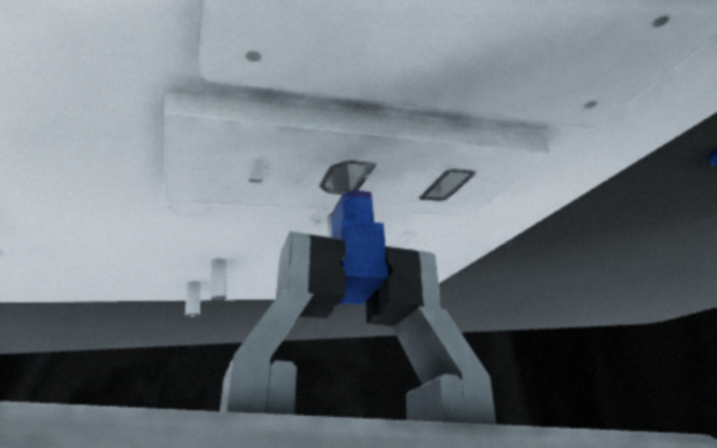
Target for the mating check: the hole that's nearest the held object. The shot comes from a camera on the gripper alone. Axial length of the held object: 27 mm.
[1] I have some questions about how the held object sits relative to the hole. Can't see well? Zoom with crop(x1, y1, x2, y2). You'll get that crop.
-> crop(220, 120, 460, 360)
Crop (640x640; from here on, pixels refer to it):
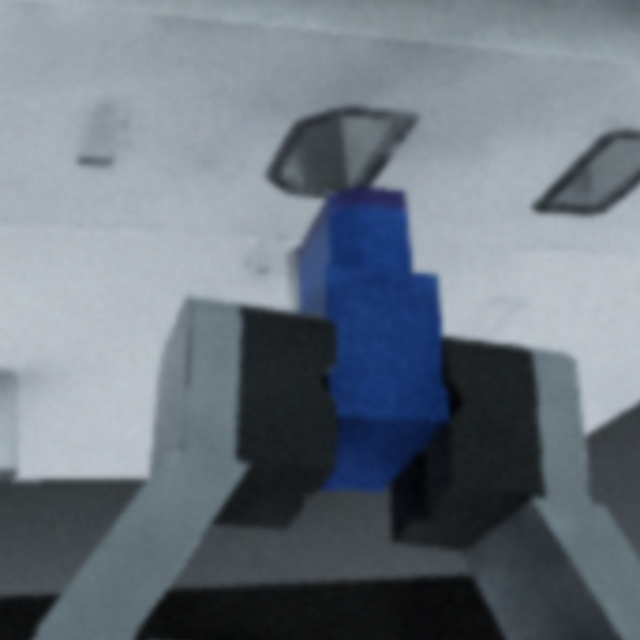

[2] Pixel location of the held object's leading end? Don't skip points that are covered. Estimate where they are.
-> (345, 227)

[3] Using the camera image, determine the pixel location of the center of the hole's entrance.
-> (335, 154)

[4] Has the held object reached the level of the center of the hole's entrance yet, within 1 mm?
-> no

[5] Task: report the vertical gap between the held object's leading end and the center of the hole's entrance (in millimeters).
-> 13

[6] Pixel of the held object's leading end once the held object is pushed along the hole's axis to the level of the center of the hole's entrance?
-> (335, 125)

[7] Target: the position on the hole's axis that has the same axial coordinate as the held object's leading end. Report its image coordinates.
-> (345, 252)

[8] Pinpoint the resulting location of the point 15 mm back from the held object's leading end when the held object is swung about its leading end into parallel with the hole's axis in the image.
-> (358, 353)

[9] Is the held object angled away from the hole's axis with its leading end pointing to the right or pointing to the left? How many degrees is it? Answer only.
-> 0.7° right

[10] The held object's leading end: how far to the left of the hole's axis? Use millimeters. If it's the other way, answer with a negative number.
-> 0

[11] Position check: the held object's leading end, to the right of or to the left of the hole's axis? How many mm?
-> 0 mm

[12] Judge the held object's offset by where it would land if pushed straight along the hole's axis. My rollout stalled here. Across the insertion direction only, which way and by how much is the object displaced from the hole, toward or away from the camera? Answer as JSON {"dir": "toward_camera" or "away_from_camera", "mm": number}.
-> {"dir": "toward_camera", "mm": 7}

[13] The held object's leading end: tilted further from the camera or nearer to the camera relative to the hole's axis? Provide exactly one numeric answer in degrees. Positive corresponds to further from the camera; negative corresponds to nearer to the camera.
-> 5.7
